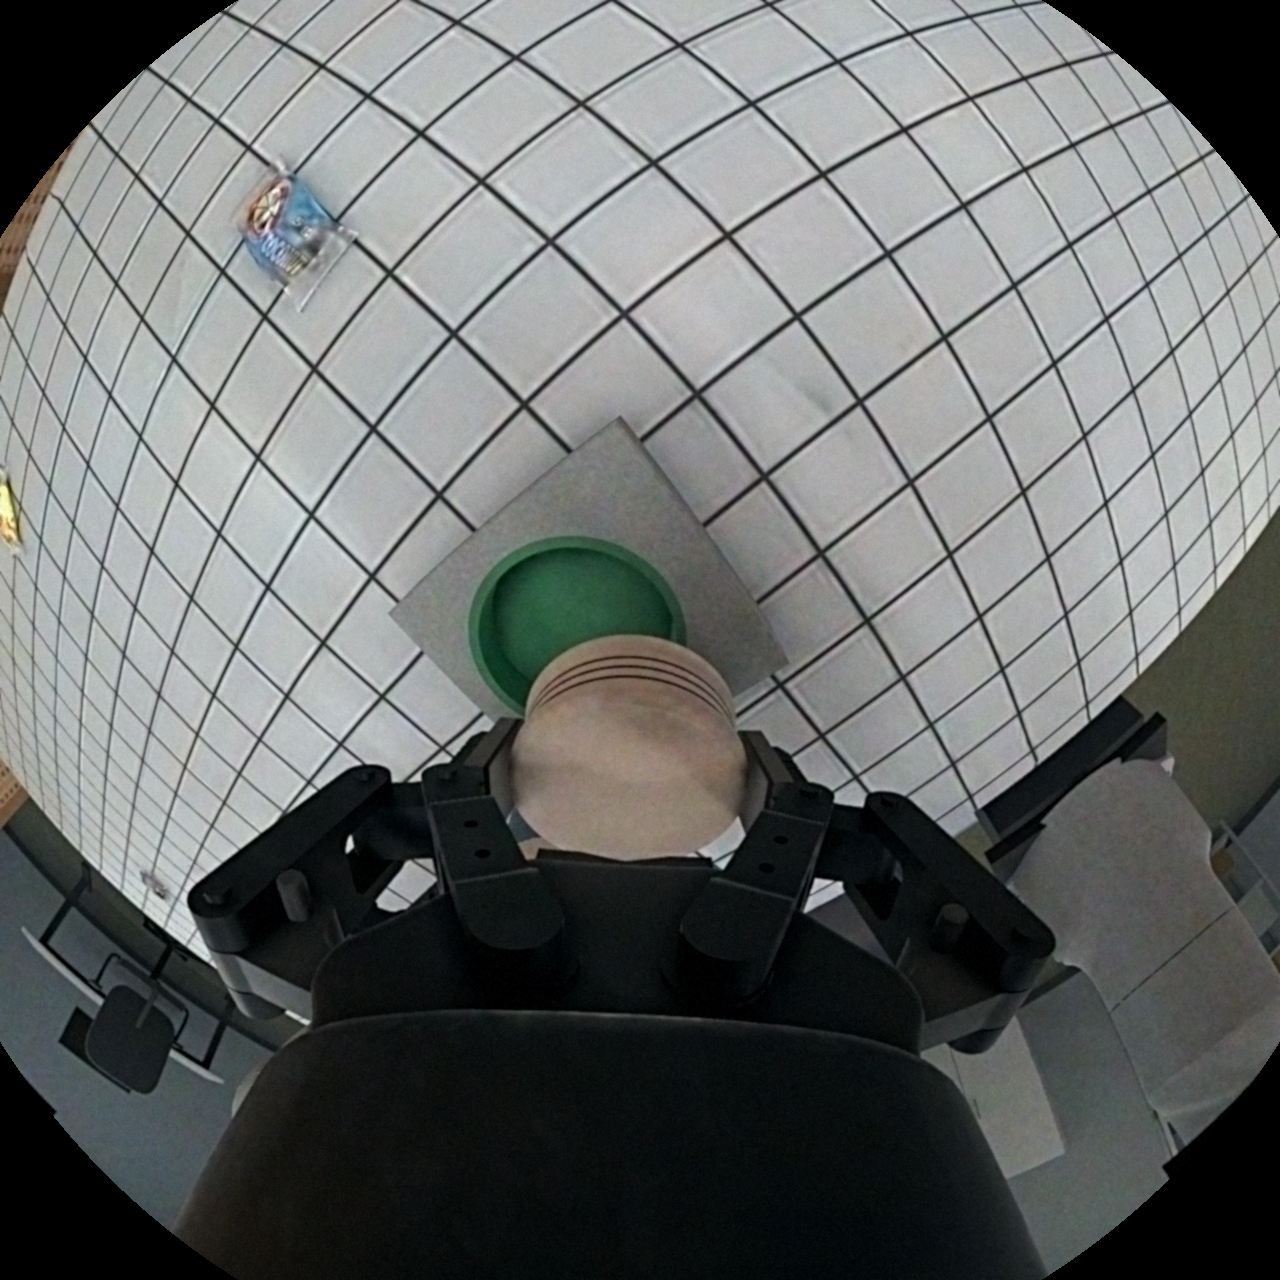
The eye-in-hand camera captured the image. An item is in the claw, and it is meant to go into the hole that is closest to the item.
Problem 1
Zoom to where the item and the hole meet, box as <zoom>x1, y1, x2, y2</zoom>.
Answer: <zoom>410, 480, 960, 1030</zoom>
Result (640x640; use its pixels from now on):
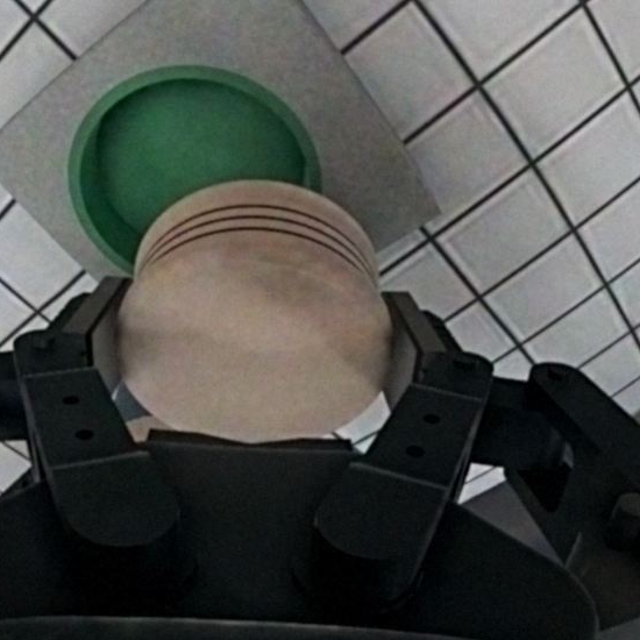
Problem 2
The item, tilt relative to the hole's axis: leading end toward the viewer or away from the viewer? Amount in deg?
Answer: 2° toward
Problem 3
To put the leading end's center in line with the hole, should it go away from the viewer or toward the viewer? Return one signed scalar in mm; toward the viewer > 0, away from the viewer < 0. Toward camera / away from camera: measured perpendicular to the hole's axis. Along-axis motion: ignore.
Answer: 14
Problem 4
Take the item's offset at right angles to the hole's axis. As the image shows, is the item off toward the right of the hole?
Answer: Yes
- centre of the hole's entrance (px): (192, 190)
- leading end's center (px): (256, 286)
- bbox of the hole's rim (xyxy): [79, 78, 308, 283]
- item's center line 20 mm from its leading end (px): (254, 338)
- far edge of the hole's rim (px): (184, 283)
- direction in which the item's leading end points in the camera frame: [0.01, -0.49, 0.87]
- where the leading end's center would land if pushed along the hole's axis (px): (257, 240)
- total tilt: 2°
